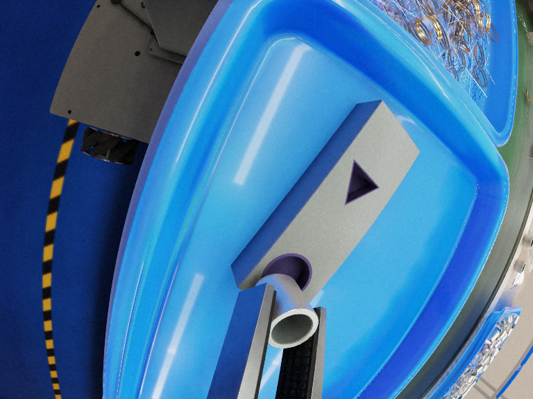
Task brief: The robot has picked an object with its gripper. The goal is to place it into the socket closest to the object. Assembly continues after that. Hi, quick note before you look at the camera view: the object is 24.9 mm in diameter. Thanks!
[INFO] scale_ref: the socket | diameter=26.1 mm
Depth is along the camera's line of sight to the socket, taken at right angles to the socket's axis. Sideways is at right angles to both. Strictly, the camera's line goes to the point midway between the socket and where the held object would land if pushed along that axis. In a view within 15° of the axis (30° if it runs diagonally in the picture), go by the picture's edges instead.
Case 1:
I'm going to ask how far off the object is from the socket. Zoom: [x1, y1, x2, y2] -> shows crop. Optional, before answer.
[210, 230, 330, 350]
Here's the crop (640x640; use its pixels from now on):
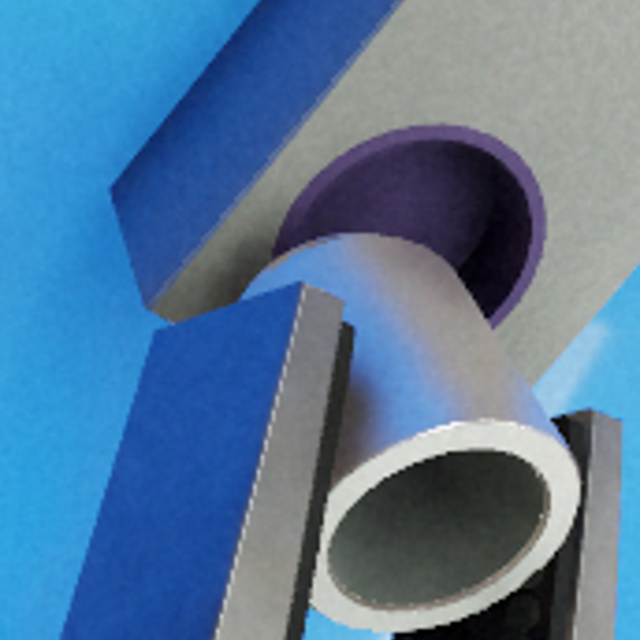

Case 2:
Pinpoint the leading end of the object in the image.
(335, 319)

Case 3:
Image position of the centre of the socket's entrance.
(412, 254)

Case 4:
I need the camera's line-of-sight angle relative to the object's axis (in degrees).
40°

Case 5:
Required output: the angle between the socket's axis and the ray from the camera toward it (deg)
36°

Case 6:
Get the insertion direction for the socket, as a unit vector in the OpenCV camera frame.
[-0.26, -0.22, 0.94]

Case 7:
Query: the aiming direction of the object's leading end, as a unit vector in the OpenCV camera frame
[-0.25, -0.29, 0.92]

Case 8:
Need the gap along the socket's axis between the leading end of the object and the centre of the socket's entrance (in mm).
4 mm

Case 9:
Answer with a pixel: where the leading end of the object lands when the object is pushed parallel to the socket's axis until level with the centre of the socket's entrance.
(325, 299)

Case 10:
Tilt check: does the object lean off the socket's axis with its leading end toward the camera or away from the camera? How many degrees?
Toward, 3°

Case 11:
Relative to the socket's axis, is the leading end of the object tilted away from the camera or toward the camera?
Toward

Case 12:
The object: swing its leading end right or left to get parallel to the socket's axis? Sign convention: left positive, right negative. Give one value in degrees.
2

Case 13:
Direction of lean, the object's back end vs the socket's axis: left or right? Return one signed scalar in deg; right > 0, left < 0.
-2
